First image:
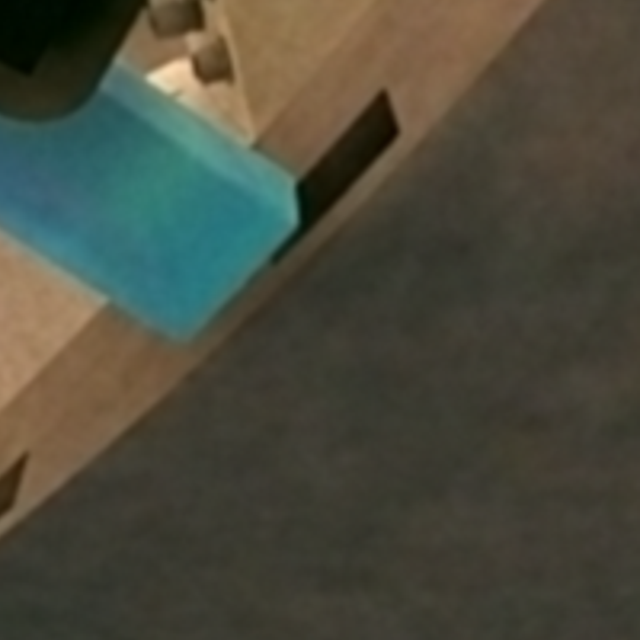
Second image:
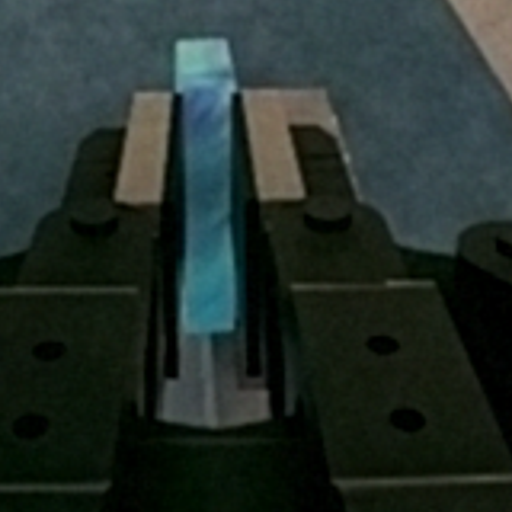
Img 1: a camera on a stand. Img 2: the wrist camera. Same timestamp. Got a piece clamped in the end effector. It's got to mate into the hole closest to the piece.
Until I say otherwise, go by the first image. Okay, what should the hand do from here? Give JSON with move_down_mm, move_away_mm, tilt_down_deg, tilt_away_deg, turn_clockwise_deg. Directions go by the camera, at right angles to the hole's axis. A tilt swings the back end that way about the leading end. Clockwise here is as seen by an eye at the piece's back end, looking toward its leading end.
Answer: {"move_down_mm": -9.9, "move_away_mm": 4.6, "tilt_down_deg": 0, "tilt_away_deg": 0, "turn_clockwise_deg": 1}
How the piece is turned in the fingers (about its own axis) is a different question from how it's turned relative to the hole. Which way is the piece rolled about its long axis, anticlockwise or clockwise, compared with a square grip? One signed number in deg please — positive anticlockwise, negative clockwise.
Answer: 4.0
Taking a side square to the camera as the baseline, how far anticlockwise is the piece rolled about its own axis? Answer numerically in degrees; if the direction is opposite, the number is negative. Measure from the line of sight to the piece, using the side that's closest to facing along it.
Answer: -27.8
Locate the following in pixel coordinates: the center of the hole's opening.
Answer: (330, 177)
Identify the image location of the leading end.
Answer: (240, 262)
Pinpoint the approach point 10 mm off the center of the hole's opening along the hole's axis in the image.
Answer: (237, 113)
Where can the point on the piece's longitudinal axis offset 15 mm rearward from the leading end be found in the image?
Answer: (83, 161)
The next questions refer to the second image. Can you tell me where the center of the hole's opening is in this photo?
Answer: (263, 352)
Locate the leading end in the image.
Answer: (205, 302)
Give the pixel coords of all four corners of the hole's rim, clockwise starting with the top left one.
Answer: (229, 318), (287, 315), (300, 388), (237, 391)
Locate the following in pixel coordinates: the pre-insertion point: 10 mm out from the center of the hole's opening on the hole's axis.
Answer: (264, 298)
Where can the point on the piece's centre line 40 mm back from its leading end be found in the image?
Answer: (204, 73)
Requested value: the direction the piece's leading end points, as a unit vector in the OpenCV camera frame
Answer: [0.00, 0.91, 0.41]
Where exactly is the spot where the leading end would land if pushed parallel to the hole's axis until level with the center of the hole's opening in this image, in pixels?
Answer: (205, 324)
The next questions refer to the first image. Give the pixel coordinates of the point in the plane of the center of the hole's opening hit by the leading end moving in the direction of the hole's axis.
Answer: (281, 288)
